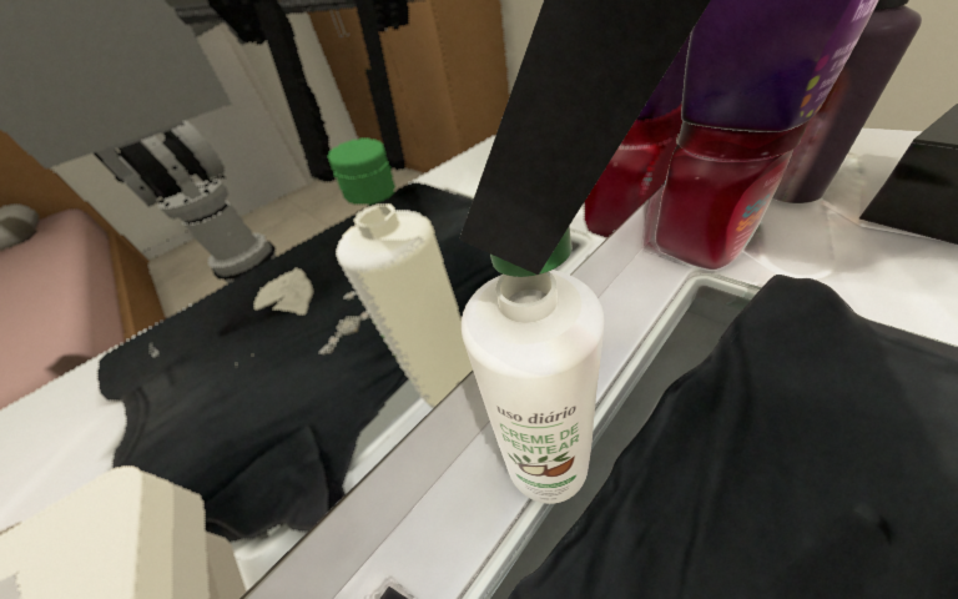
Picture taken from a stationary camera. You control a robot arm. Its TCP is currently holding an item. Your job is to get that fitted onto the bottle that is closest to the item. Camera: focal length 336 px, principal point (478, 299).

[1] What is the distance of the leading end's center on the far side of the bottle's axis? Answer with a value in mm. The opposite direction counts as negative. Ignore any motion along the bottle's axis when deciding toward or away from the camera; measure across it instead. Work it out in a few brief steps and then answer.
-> Leading end at (531, 254), bottle at (525, 285)
Gap along the axis ≈ 14.5 mm
Pushed straight on, it lands at (533, 280)
Its miss has a component of 3.3 px to the far side
Scale that way ≈ 1.55 px/mm
Offset = 3.3 / 1.55 = 2.1 mm
Answer: 2.1

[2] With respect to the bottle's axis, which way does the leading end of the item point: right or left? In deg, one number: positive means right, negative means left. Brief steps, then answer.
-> Leading end at (531, 254)
10 mm back along its center line: (526, 232)
If it were straight, that would be at (529, 233)
The difference has a component of 2.4 px left
At about 2.64 px/mm, that's 2.4 / 2.64 = 0.9 mm
Its back end leans asin(0.9 / 10) = 5° that way, so its leading end points right
Answer: 5

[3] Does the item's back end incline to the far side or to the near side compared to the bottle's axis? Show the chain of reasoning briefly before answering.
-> Leading end at (531, 254)
10 mm back along its center line: (526, 232)
If it were straight, that would be at (529, 233)
The difference has a component of 1.6 px to the far side
At about 1.46 px/mm, that's 1.6 / 1.46 = 1.1 mm
Its back end leans asin(1.1 / 10) = 6° that way, so its leading end points to the near side
Answer: far side

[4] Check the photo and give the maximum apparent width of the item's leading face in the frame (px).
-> 81 px

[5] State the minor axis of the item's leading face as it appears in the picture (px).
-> 41 px

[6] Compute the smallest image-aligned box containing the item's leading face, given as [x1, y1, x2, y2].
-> [492, 234, 571, 277]

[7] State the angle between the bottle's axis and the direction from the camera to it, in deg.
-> 48 degrees

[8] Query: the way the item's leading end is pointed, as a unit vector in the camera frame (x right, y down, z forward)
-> [0.26, 0.77, 0.58]
